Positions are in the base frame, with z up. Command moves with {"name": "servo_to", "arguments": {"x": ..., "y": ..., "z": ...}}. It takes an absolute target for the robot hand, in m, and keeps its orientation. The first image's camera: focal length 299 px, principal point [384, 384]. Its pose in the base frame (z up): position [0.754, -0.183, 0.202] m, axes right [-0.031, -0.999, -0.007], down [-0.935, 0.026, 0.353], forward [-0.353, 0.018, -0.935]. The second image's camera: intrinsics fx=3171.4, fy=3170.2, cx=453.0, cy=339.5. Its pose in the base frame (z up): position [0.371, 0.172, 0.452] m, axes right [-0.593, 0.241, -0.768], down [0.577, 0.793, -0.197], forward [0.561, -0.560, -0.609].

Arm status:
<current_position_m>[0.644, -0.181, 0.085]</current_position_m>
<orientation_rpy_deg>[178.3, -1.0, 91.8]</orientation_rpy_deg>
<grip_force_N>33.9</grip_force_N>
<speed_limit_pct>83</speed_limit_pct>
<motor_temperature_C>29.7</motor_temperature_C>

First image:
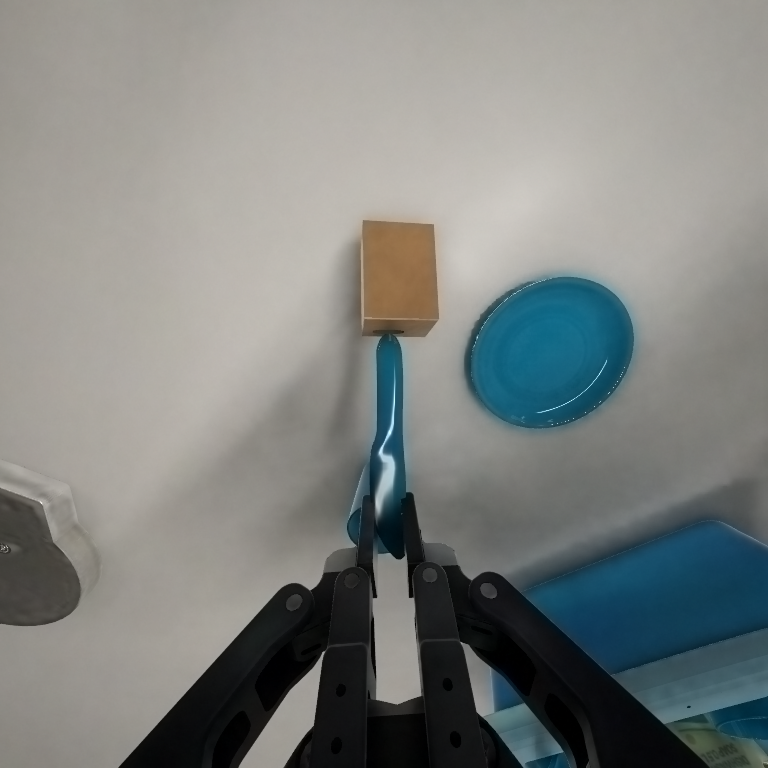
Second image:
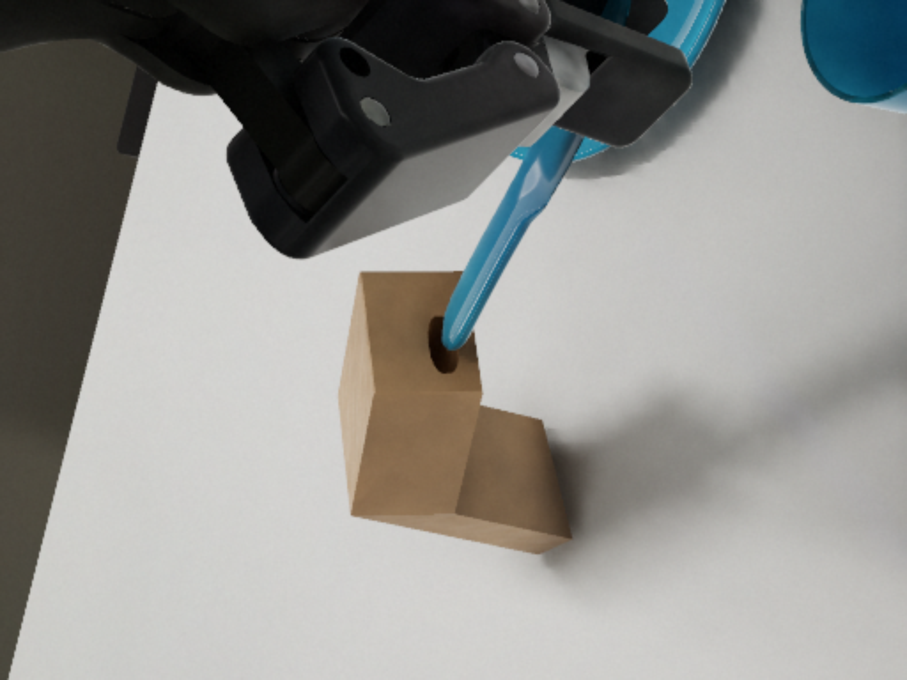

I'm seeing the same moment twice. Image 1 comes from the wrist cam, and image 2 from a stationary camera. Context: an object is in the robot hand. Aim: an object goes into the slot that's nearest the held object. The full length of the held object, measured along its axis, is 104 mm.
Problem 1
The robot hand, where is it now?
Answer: [0.644, -0.181, 0.085]
